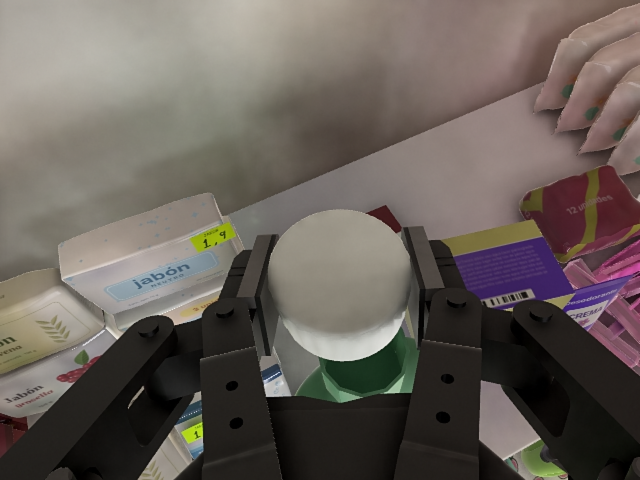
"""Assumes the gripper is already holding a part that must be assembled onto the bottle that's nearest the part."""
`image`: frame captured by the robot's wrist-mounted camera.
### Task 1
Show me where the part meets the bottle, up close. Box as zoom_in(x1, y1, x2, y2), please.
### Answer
zoom_in(200, 230, 430, 460)
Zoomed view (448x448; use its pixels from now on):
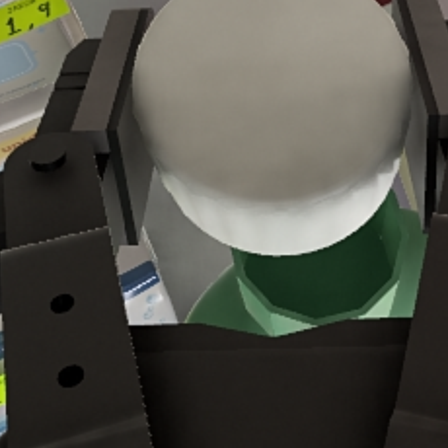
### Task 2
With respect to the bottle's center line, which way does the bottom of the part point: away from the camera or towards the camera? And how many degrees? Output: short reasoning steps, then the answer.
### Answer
Bottom at (278, 140)
30 mm back along its center line: (272, 83)
If it were straight, that would be at (270, 62)
The difference has a component of 20.7 px towards the camera
At about 5.83 px/mm, that's 20.7 / 5.83 = 3.6 mm
Its rear end leans asin(3.6 / 30) = 7° that way, so its bottom points away from the camera
Answer: 7° away
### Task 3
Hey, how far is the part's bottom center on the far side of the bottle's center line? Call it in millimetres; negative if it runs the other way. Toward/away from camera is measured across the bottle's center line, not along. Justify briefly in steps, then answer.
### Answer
Bottom at (278, 140), bottle at (317, 234)
Gap along the axis ≈ 33.2 mm
Pushed straight on, it lands at (284, 203)
Its miss has a component of 32.0 px away from the camera
Scale that way ≈ 4.61 px/mm
Offset = 32.0 / 4.61 = 6.9 mm
Answer: 6.9
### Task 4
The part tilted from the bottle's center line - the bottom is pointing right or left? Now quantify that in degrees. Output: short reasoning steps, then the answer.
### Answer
Bottom at (278, 140)
30 mm back along its center line: (272, 83)
If it were straight, that would be at (270, 62)
The difference has a component of 0.8 px right
At about 6.59 px/mm, that's 0.8 / 6.59 = 0.1 mm
Its rear end leans asin(0.1 / 30) = 0° that way
Answer: 0°
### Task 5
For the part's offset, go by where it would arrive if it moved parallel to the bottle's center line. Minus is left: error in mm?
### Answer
-6.5 mm
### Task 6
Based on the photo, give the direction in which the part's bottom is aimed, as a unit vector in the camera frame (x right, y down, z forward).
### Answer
[0.08, 0.41, 0.91]
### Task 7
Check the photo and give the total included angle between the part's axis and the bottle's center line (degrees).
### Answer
7
